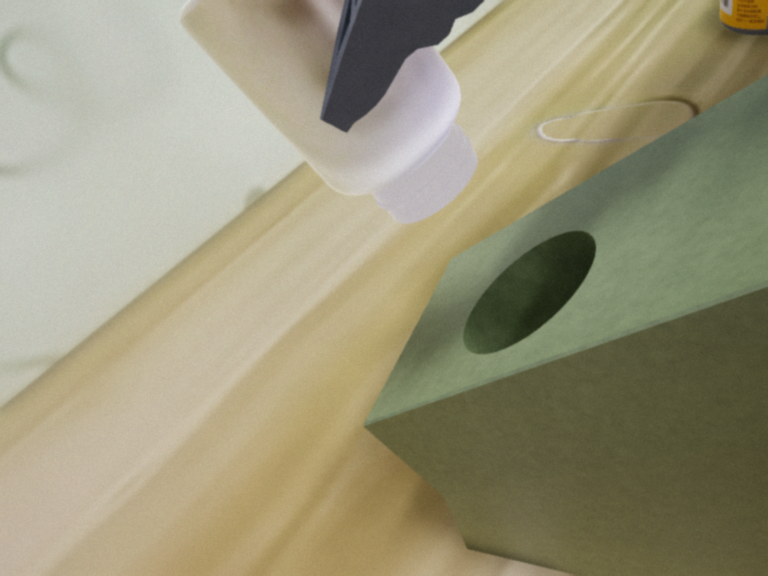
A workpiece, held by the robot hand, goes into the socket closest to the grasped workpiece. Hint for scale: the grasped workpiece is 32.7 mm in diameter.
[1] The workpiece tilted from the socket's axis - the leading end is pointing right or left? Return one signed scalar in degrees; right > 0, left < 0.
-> -4

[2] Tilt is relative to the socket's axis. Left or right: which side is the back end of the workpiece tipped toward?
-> Right

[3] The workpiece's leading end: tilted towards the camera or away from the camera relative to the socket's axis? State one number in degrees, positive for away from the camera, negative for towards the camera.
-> 15

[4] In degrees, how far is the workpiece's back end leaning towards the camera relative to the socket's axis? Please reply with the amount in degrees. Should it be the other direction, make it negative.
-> 15

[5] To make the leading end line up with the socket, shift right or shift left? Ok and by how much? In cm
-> left, 0.15 cm

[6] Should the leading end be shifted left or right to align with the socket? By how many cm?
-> left, 0.15 cm
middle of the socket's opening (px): (525, 290)
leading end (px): (433, 185)
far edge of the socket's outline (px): (505, 269)
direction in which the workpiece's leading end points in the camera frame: [0.61, 0.63, 0.49]
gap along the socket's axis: 3.17 cm
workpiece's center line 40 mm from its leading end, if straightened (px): (294, 40)
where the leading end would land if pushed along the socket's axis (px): (529, 285)
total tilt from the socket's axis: 15°
